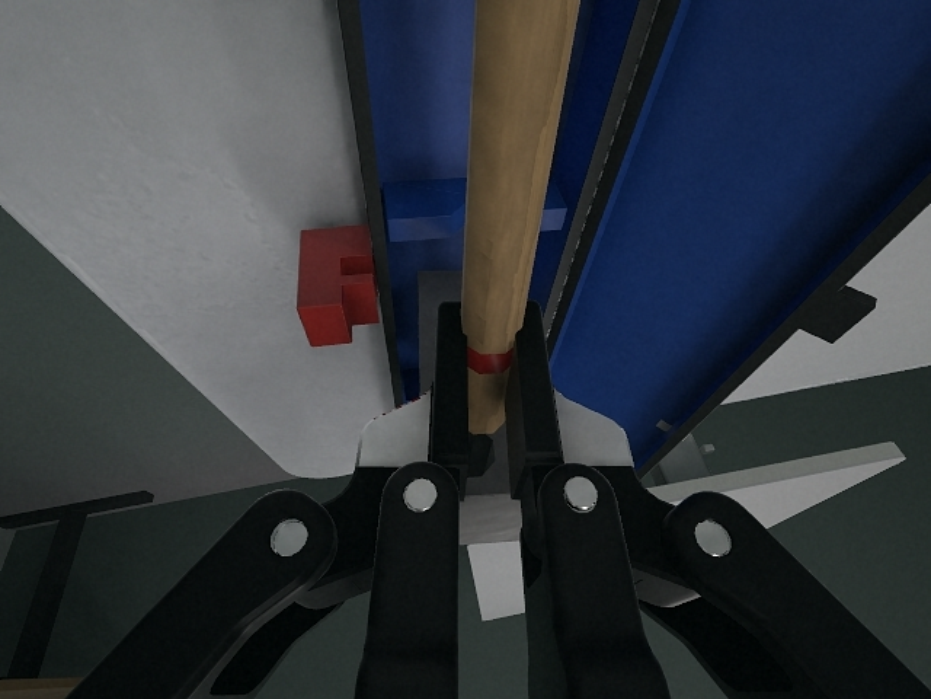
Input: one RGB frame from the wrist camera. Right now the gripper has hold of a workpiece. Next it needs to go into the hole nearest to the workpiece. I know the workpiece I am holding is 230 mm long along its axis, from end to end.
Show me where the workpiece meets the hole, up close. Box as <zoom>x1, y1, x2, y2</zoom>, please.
<zoom>380, 270, 610, 500</zoom>
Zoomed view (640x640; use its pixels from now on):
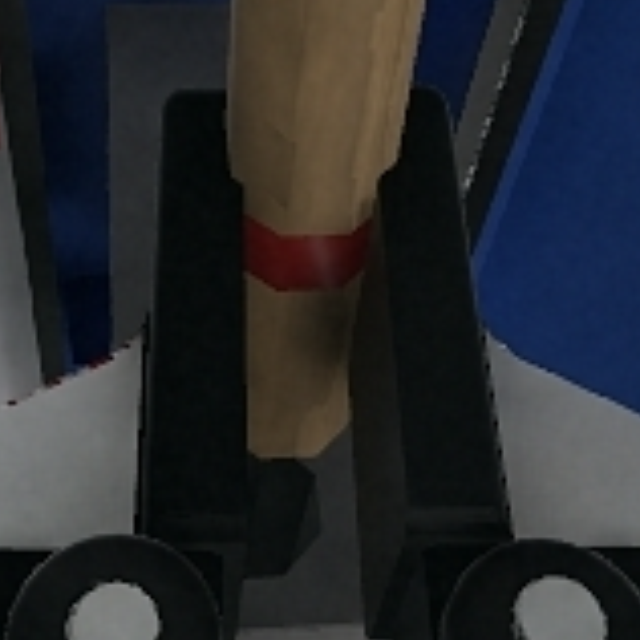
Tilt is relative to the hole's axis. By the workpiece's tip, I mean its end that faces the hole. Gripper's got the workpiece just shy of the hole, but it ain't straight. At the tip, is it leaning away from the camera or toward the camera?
Toward
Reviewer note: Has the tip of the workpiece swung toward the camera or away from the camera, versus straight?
The tip has swung 8.0° toward the camera.
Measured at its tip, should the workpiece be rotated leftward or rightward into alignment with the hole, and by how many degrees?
Leftward, 3.0°
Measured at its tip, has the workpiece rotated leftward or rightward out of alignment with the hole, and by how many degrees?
Rightward, 3.0°
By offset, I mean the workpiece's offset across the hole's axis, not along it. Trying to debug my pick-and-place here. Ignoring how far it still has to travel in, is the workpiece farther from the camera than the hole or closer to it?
Farther
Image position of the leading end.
(280, 407)
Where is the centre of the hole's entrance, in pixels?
(245, 506)
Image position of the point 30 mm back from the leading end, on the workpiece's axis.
(307, 168)
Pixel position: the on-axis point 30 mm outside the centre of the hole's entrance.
(273, 352)
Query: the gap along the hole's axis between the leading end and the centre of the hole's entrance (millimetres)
13 mm
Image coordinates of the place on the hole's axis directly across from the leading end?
(256, 445)
